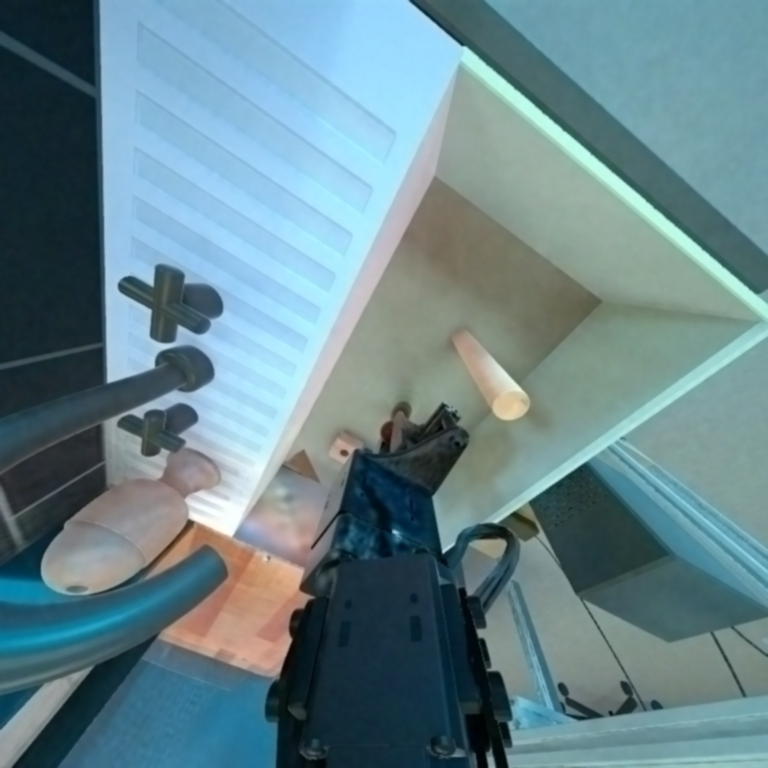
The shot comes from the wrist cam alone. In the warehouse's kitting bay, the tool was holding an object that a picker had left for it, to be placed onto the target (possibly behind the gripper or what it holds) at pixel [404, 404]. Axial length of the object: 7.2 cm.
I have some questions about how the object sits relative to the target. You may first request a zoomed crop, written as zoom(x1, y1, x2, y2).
zoom(350, 360, 450, 460)
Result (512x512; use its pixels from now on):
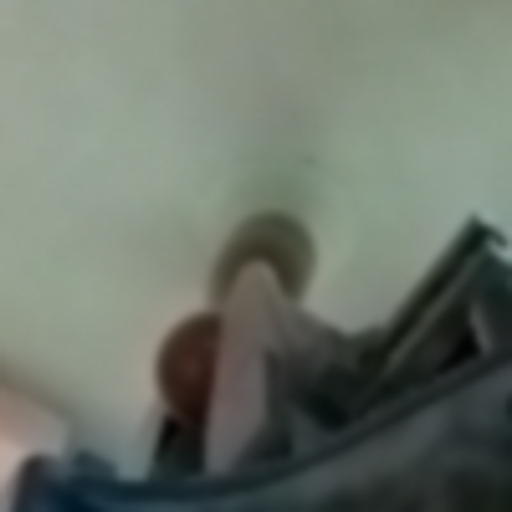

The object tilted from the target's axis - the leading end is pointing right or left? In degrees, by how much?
right, 7 degrees

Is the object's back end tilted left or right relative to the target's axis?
left

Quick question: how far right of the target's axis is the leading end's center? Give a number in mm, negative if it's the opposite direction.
-0.6

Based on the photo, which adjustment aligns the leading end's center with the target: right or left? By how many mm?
right, 0.6 mm

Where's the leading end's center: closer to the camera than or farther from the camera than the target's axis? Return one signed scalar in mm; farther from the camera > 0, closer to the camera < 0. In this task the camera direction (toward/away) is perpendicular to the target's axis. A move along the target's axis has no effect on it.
-0.1

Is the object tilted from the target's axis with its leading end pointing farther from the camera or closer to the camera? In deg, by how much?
farther, 15 degrees

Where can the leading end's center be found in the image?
(273, 249)

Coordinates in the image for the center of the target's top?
(277, 229)

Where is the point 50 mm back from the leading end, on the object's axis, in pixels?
(228, 339)

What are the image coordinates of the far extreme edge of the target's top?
(273, 299)

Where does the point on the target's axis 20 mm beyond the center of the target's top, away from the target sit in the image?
(274, 283)

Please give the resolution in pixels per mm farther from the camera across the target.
4.2

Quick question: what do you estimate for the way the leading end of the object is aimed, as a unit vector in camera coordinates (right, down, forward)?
[0.23, -0.18, 0.96]

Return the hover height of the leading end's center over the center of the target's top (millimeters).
8.0 mm

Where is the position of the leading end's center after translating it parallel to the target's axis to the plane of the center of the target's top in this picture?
(275, 229)
